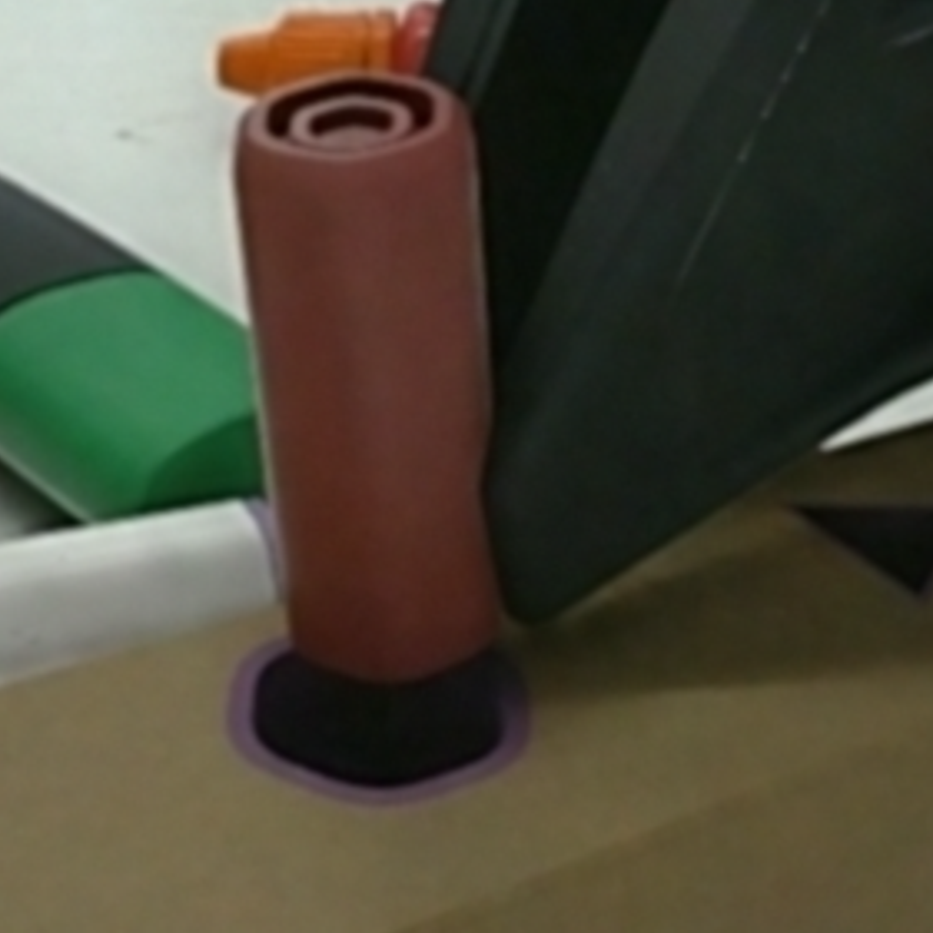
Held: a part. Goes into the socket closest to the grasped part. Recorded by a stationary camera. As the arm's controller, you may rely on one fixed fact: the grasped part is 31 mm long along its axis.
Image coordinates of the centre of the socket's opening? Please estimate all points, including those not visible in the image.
(379, 703)

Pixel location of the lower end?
(395, 613)

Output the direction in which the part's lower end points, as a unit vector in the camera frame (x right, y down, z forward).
[0.04, 0.80, 0.61]

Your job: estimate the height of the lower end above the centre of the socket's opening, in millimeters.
1.2

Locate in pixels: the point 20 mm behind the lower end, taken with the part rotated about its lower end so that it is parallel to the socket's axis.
(406, 291)

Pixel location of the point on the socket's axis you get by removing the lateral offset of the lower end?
(380, 686)

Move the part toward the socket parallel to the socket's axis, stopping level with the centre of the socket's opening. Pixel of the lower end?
(394, 630)

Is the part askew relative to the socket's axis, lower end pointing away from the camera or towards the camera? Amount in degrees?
6 degrees away

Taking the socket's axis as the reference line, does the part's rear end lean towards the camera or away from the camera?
towards

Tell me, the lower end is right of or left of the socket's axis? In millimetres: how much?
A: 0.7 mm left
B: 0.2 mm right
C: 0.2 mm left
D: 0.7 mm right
D

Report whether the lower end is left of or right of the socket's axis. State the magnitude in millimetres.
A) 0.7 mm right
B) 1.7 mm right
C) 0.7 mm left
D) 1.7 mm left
A

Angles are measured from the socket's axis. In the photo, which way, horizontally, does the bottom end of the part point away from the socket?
Right

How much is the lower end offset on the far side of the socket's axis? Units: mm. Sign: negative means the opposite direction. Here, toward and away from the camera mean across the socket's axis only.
+7.1

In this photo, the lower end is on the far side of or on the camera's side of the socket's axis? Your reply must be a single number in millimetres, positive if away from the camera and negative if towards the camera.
+7.1

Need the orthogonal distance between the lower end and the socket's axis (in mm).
7.1
